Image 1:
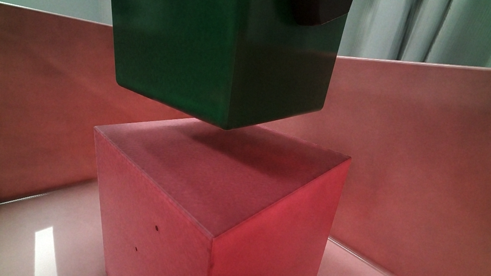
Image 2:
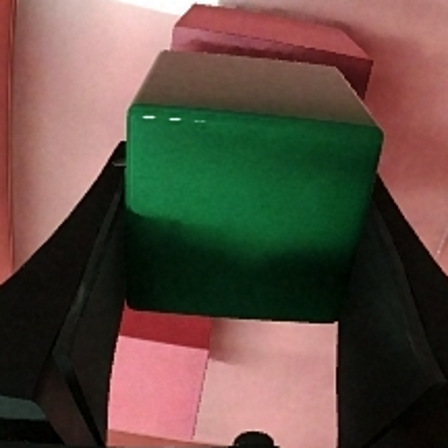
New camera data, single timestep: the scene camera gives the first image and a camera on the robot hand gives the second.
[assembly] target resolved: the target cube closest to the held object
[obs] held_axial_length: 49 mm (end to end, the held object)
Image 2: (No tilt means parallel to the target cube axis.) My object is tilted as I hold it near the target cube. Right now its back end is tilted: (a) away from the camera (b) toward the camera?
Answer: a
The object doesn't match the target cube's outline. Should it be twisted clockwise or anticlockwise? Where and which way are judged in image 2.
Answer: clockwise
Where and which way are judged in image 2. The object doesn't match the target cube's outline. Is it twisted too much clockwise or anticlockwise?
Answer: anticlockwise
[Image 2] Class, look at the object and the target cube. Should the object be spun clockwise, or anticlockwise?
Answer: clockwise
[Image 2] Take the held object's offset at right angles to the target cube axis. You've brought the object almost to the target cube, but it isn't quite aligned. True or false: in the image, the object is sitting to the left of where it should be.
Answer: True
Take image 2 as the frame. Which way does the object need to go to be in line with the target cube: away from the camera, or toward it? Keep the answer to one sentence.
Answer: It needs to go away from the camera.
